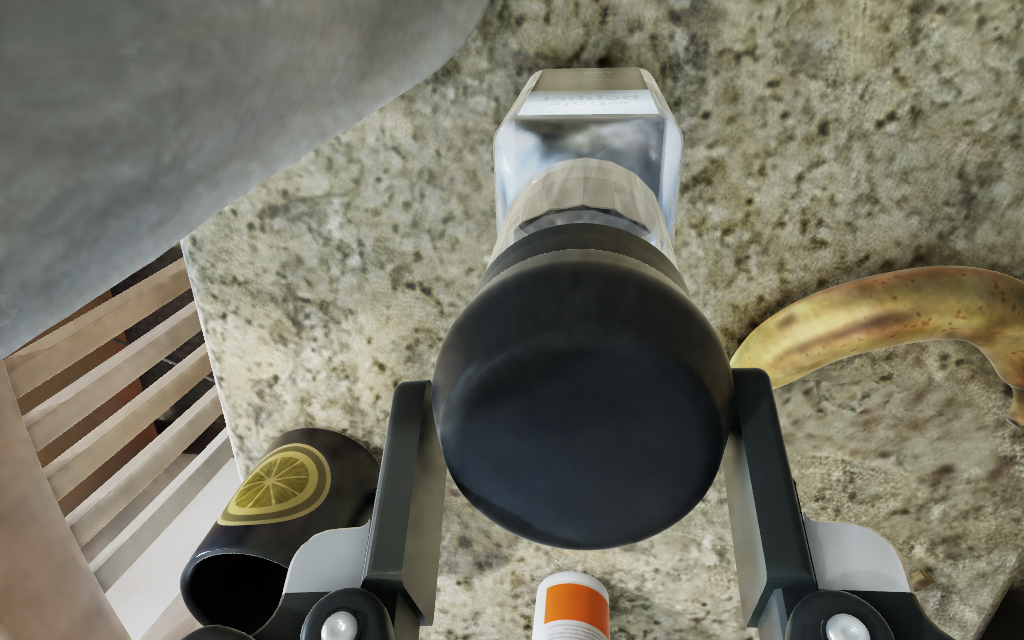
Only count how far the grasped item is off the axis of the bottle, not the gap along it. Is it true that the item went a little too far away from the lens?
Yes
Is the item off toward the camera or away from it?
away
